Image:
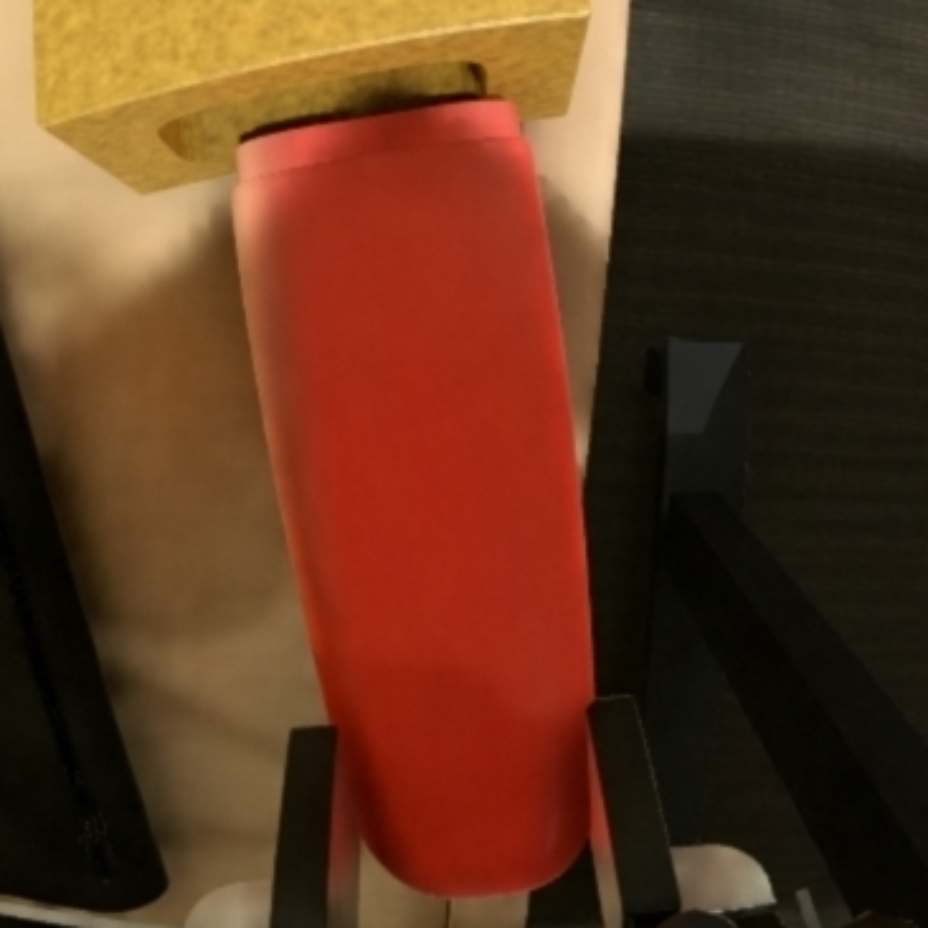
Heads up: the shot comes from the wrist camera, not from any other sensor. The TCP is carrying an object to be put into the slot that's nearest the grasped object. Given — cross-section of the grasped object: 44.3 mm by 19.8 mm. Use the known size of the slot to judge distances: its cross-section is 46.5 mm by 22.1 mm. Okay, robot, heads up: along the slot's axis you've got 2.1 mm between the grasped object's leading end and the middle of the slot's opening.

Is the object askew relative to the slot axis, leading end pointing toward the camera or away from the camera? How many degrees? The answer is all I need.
0°

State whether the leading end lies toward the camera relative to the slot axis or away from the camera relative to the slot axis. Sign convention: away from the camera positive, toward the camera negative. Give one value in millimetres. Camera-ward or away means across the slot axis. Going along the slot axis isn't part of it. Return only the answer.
7.6

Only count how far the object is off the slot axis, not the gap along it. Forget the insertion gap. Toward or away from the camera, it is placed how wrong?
Too far away from the camera

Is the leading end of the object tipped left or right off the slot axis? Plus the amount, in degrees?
0°

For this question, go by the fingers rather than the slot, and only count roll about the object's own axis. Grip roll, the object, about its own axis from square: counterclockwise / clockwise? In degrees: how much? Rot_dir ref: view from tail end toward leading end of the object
Counterclockwise, 1°

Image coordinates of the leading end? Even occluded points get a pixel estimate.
[376, 136]

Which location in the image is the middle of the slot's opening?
[324, 112]

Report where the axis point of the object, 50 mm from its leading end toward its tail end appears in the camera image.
[424, 463]

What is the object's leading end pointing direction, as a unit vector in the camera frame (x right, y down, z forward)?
[-0.15, -0.98, -0.11]

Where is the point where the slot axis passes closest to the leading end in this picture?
[326, 125]

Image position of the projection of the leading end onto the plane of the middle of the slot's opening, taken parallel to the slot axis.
[374, 123]
